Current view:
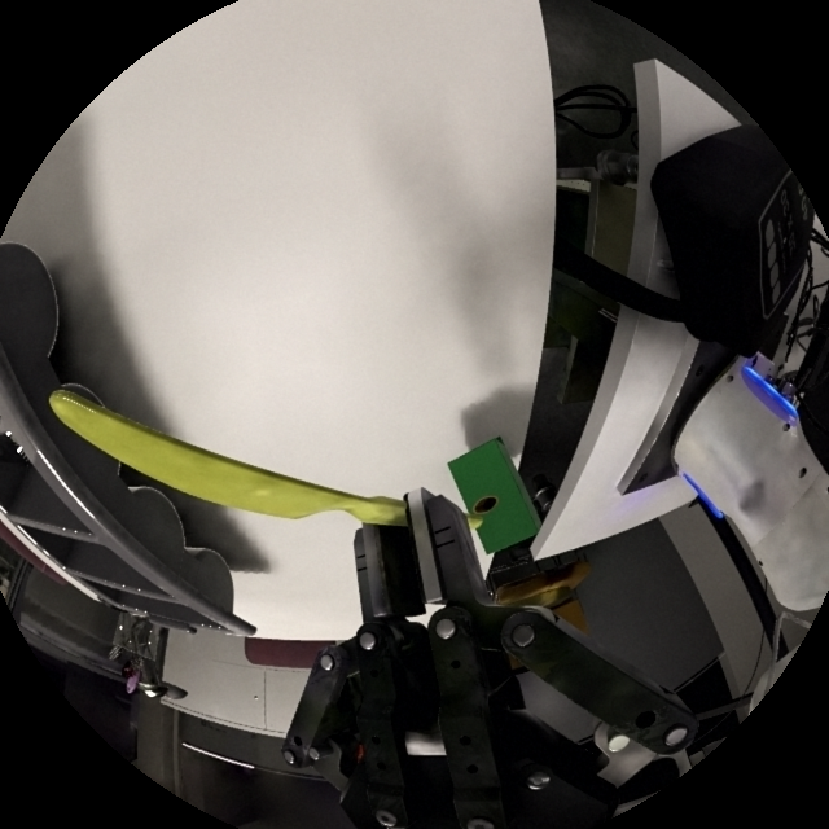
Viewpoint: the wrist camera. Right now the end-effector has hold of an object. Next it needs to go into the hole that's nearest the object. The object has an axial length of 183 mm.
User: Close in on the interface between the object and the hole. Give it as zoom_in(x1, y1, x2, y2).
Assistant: zoom_in(410, 440, 540, 570)
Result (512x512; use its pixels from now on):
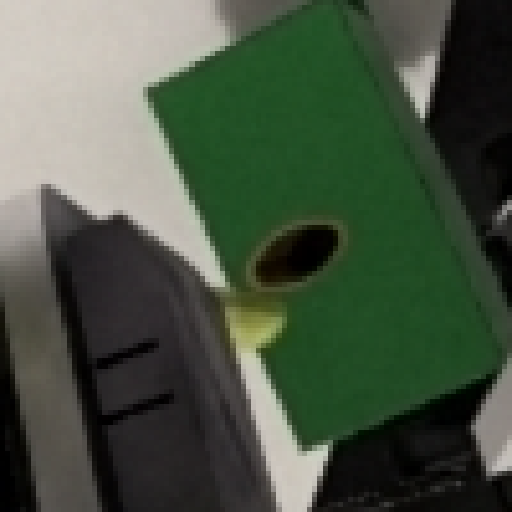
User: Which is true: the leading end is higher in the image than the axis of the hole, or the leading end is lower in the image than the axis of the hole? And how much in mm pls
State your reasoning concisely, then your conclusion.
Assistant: Leading end at x=255, y=327, hole at x=295, y=255
Gap along the axis ≈ 29.5 mm
Pushed straight in, it lands at x=296, y=306
Its miss has a component of 51.6 px toward the bottom of the picture
Scale that way ≈ 5.8 px/mm
Offset = 51.6 / 5.8 = 8.9 mm
Final answer: lower, 8.9 mm
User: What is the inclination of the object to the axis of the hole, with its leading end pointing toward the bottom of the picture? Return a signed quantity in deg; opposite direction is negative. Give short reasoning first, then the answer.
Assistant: Leading end at x=255, y=327
10 mm back along its center line: x=233, y=325
If it were straight, that would be at x=237, y=335
The difference has a component of 10.4 px toward the top of the picture
At about 7.0 px/mm, that's 10.4 / 7.0 = 1.5 mm
Its back end leans asin(1.5 / 10) = 9° that way, so its leading end points toward the bottom of the picture
Final answer: 9
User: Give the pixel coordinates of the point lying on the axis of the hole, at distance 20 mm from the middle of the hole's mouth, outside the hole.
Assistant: x=269, y=263
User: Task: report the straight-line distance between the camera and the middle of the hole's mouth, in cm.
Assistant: 21.2 cm
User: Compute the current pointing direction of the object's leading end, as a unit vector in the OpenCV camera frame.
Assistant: [0.47, 0.35, 0.81]
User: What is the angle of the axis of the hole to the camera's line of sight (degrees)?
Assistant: 12°
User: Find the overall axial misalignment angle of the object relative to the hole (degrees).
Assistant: 9°
